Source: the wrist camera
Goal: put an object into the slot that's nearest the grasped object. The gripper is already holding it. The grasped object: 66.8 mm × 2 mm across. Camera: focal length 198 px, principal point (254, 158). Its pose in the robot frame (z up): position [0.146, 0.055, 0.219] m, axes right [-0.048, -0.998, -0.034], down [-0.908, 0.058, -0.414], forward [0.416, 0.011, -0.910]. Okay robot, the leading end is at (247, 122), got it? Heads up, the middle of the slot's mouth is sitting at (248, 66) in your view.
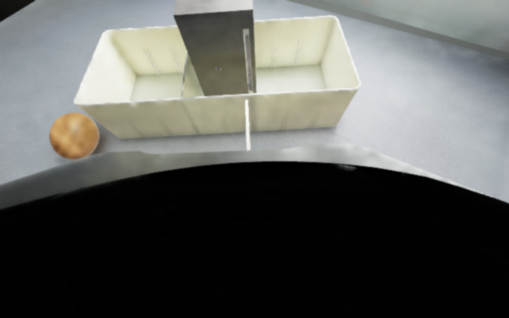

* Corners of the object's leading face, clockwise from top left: (245, 99), (247, 99), (249, 137), (248, 137)
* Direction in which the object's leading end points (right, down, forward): [-0.04, -0.95, 0.32]
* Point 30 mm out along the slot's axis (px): (249, 88)
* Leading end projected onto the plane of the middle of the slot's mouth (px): (245, 67)
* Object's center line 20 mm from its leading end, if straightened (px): (248, 141)

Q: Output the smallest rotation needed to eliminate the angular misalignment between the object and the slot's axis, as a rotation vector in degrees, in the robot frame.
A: [0, 6, 1]

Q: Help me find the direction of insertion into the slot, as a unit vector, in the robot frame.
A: [1.00, 0.00, 0.00]

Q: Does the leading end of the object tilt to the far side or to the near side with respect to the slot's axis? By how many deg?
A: Near side, 6.0°

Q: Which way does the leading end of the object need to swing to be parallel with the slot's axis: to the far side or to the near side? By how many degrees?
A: Far side, 6.0°

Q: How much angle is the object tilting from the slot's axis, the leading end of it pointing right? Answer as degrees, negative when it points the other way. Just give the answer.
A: 0.5

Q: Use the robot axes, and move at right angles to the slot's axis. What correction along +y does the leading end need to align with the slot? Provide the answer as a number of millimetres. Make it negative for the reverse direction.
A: -3.3

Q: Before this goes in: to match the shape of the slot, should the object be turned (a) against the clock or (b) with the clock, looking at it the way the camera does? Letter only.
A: a

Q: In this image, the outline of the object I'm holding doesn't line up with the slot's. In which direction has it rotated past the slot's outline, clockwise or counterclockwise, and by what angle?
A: Clockwise, 2.0°.
